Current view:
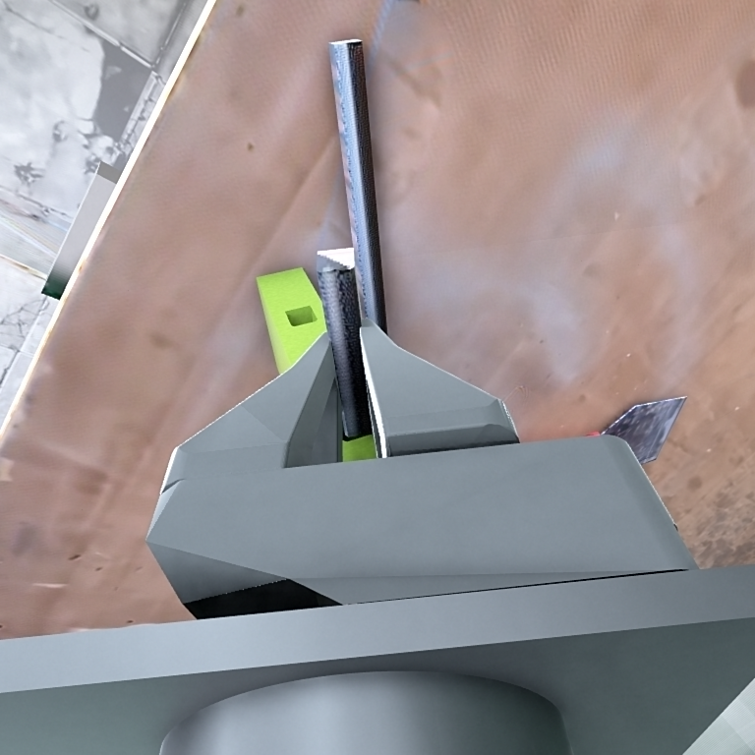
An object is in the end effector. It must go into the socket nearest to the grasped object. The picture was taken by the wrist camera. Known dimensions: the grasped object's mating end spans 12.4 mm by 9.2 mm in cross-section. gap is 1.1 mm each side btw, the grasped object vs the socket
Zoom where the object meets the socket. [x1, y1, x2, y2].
[270, 260, 480, 470]
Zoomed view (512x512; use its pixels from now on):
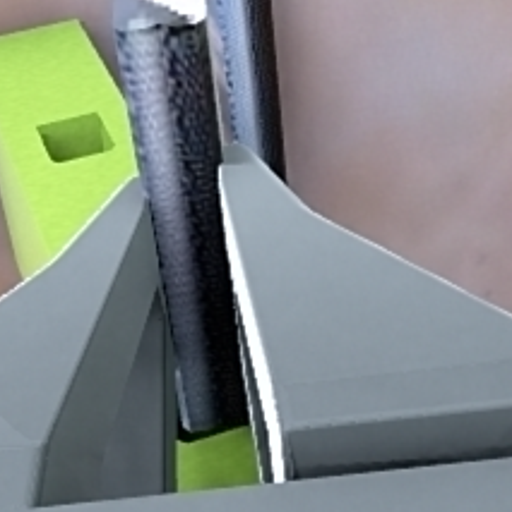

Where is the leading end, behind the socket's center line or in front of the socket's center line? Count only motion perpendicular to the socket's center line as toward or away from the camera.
In front

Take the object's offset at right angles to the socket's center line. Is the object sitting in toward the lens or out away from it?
in

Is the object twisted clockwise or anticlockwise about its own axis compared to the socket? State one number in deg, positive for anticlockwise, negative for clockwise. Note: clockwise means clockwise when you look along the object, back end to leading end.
-16

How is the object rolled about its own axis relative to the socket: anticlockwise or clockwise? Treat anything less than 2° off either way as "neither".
Clockwise

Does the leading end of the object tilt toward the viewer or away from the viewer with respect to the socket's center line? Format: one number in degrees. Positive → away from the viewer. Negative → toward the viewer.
1

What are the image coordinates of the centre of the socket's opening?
x=204, y=398

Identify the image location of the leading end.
x=218, y=397

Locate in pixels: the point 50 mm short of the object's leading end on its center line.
x=167, y=55

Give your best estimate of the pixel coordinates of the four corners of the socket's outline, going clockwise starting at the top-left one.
x=147, y=377, x=227, y=353, x=263, y=420, x=178, y=446

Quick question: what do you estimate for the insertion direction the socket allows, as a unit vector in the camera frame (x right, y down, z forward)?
[0.08, 0.79, 0.60]

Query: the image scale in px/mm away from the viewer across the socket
5.1

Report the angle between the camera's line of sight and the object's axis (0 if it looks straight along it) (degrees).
47°

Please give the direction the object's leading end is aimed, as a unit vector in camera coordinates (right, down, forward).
[0.08, 0.78, 0.62]

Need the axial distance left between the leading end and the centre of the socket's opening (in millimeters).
1.2 mm

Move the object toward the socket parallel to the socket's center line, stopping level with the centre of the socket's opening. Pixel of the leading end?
x=218, y=404
